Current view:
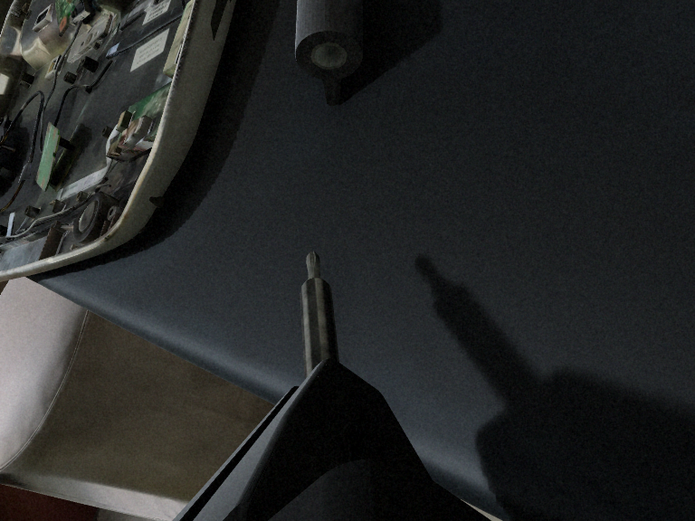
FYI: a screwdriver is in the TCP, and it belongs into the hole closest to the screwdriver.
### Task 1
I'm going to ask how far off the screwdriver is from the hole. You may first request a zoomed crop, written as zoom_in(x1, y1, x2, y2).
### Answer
zoom_in(90, 0, 520, 430)
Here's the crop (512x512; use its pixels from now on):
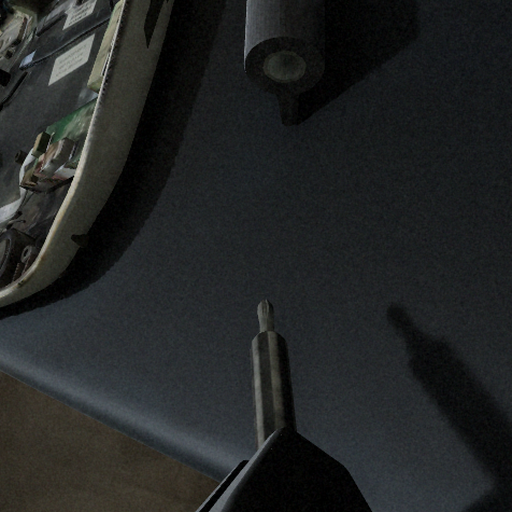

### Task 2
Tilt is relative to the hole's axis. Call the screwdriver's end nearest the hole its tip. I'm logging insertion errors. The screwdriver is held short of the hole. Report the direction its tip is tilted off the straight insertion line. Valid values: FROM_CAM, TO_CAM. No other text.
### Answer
FROM_CAM

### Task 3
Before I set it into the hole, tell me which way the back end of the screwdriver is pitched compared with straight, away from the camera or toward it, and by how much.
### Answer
Toward the camera by 24°

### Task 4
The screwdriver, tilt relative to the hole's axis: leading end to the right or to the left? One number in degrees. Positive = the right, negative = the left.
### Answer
-4

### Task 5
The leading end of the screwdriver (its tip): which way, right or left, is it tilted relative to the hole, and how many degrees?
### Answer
Left, 4°
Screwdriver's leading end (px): (264,301)
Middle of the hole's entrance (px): (284,67)
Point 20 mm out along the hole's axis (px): (283,131)
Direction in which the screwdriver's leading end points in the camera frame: [-0.08, -0.57, 0.82]
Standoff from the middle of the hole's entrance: 65 mm
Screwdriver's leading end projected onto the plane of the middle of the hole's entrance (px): (271,66)
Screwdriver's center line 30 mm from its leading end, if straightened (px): (261,439)
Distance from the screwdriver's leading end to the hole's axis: 3 mm
